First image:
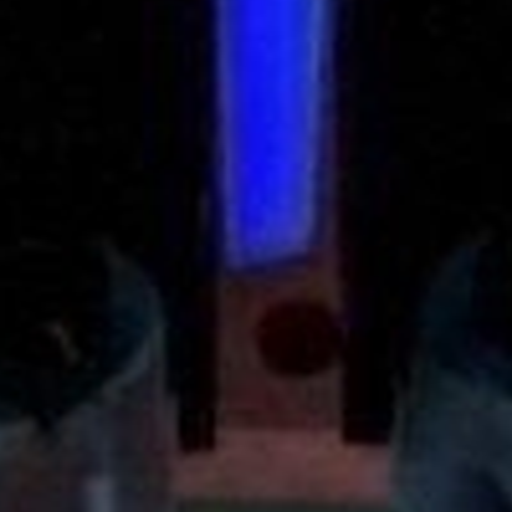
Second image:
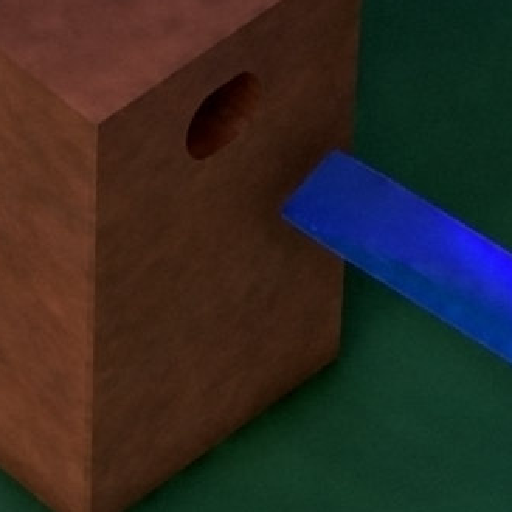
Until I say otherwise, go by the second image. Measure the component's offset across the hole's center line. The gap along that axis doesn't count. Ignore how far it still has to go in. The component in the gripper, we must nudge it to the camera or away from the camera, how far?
To the camera, 7.6 mm.
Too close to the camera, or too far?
Too far.
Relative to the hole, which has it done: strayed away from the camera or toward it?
away
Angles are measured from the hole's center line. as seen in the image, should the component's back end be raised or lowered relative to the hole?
it should be lowered.
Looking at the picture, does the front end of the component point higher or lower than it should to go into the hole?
lower
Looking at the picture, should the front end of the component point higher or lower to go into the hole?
higher
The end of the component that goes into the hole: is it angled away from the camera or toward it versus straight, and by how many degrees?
Toward the camera, 3°
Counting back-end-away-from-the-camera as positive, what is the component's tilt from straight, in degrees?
3 degrees
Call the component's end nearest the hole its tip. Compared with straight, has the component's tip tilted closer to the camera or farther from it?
Closer to the camera.
